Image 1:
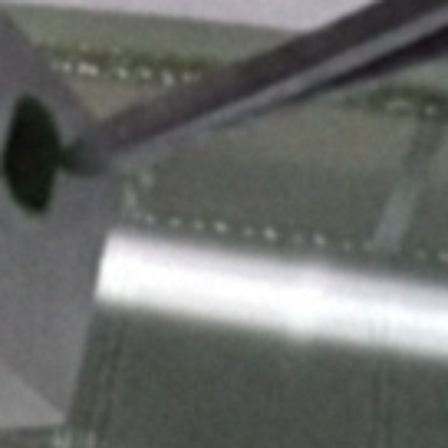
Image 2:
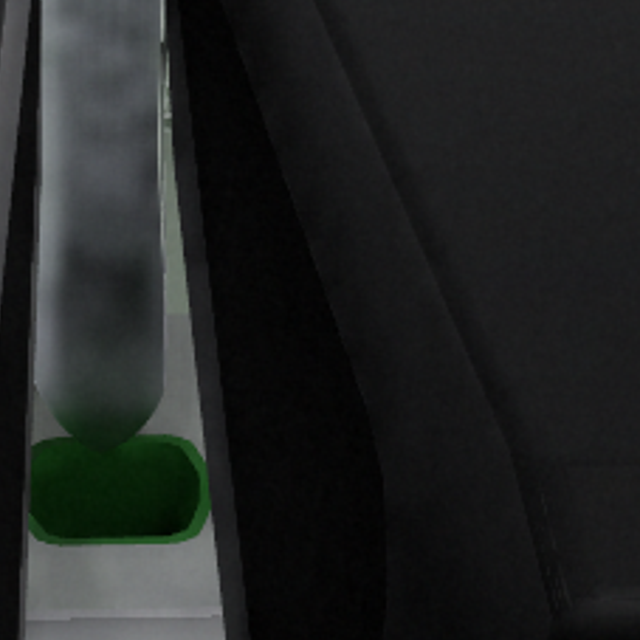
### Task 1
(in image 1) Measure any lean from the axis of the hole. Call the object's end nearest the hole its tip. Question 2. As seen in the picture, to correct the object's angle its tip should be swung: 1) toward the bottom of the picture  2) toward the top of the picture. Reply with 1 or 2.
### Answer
2

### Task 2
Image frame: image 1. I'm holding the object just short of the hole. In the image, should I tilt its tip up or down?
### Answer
Up

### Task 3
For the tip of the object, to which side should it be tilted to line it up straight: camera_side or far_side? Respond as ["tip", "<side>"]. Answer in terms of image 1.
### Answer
["tip", "camera_side"]

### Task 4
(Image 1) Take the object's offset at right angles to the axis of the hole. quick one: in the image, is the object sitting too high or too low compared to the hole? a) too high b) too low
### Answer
b

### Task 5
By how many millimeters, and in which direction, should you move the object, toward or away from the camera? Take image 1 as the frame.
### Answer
2.2 mm toward the camera

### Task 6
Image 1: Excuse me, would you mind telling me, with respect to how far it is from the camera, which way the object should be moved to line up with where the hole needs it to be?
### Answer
Nearer the camera

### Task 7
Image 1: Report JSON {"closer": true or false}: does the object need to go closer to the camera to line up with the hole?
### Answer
{"closer": true}
